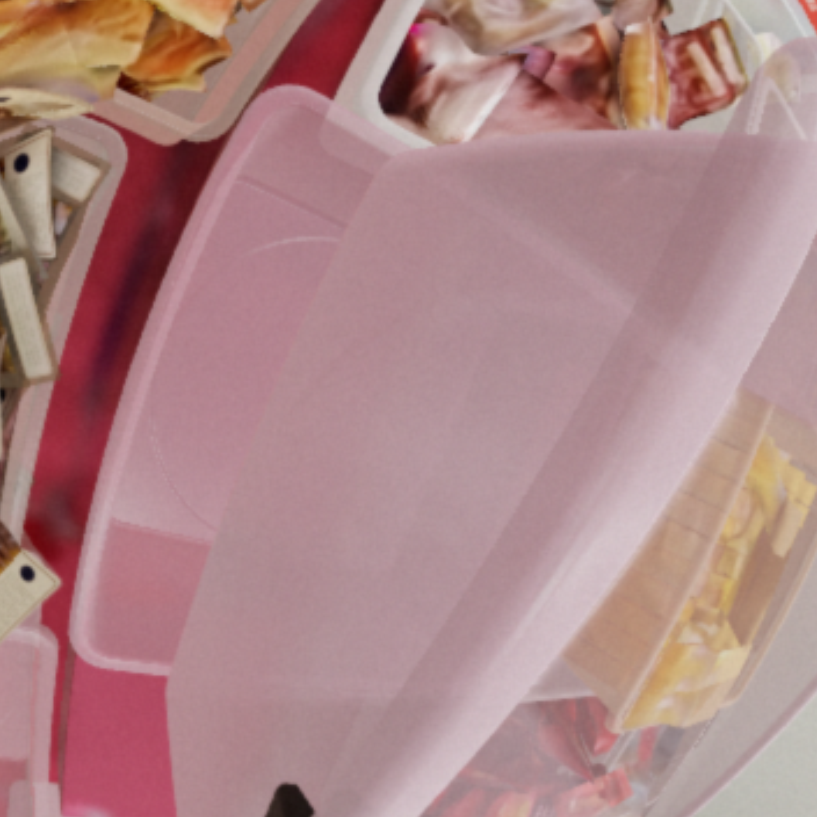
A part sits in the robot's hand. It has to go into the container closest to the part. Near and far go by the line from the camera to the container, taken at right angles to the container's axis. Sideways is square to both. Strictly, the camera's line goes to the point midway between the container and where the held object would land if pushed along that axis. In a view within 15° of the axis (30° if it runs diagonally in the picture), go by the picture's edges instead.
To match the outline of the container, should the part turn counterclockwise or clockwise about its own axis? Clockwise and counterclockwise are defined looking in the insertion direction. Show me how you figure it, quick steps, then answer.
Across its leading end, its midline runs from [381, 701] to [633, 297]
Matched to the container, that would run from [373, 701] to [640, 303]
So it's rolled about 3° counterclockwise
So: Clockwise
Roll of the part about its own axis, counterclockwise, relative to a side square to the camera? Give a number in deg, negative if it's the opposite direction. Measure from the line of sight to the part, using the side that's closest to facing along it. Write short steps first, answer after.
Across its leading end, its midline runs from [381, 701] to [633, 297]
Square to the camera, that would run from [301, 686] to [679, 368]
So it's rolled about 27° counterclockwise
So: +27
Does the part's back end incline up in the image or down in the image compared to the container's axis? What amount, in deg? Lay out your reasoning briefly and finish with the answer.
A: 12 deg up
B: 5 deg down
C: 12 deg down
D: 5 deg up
Leading end at [493, 531]
50 mm back along its center line: [551, 600]
If it were straight, that would be at [563, 579]
The difference has a component of 24.1 px down in the image
At about 2.36 px/mm, that's 24.1 / 2.36 = 10.2 mm
Its back end leans asin(10.2 / 50) = 12° that way, so its leading end points up in the image
So: C
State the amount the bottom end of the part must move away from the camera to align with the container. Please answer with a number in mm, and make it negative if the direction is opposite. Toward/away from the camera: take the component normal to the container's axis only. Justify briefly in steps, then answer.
Leading end at [493, 531], container at [405, 466]
Gap along the axis ≈ 61.7 mm
Pushed straight in, it lands at [427, 485]
Its miss has a component of 29.5 px away from the camera
Scale that way ≈ 1.44 px/mm
Offset = 29.5 / 1.44 = 20.5 mm
So: -20.5
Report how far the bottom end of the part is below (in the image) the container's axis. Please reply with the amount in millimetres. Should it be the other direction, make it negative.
+1.5
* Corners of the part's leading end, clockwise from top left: [394, 138], [742, 390], [528, 692], [162, 696]
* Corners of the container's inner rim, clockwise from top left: [277, 95], [642, 337], [480, 681], [81, 650]
